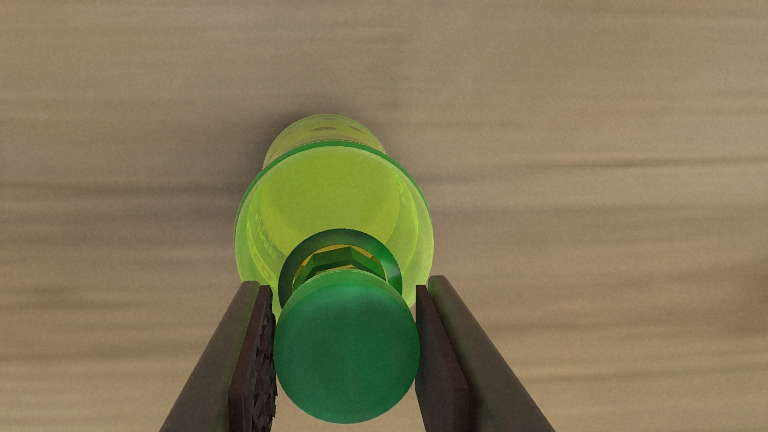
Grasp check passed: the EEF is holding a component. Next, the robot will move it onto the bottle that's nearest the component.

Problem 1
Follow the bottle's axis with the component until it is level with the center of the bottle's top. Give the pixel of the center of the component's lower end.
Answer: (342, 309)
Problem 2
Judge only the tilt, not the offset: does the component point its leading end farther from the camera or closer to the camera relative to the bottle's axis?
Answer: Farther
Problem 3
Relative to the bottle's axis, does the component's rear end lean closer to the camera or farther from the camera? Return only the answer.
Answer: Closer
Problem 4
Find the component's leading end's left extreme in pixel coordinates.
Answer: (278, 342)
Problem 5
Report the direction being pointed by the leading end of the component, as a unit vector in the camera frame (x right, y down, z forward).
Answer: [-0.09, -0.15, 0.99]
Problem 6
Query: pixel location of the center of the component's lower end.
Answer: (345, 333)
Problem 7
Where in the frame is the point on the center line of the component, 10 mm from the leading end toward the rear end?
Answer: (346, 348)
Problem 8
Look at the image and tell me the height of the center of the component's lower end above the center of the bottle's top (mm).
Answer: 15.1
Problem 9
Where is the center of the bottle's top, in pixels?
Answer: (342, 307)
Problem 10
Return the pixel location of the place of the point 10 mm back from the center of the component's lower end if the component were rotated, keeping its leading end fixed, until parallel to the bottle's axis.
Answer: (347, 352)
